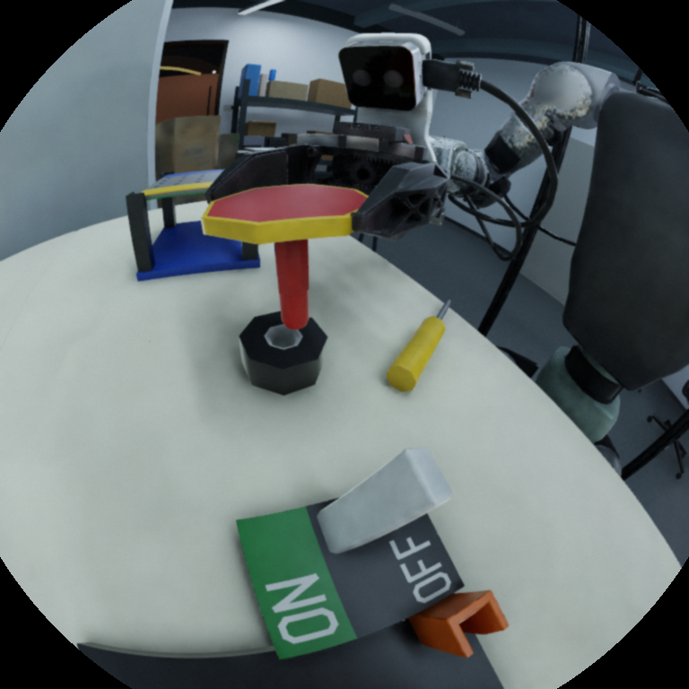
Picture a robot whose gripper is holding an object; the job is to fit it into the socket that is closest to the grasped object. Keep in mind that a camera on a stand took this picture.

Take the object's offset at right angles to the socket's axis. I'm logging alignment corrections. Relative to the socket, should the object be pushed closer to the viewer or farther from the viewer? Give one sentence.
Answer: It should be pushed farther from the viewer.
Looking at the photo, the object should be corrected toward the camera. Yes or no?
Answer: No
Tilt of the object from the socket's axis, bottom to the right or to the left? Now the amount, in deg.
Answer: Right, 6°
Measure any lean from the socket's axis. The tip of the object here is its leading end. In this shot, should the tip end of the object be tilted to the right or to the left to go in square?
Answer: It should be tilted to the left.
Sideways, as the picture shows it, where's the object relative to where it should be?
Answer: Too far right
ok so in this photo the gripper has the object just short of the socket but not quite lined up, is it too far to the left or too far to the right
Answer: too far to the right
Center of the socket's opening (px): [283, 336]
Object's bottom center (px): [295, 323]
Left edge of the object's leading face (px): [283, 323]
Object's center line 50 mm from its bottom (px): [289, 220]
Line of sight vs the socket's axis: 50°
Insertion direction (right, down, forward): [-0.16, 0.74, 0.65]
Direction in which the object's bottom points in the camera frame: [-0.05, 0.74, 0.67]
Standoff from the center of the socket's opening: 14.0 mm
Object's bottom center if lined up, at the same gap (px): [284, 314]
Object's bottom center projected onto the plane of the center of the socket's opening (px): [294, 344]
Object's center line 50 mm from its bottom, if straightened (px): [304, 220]
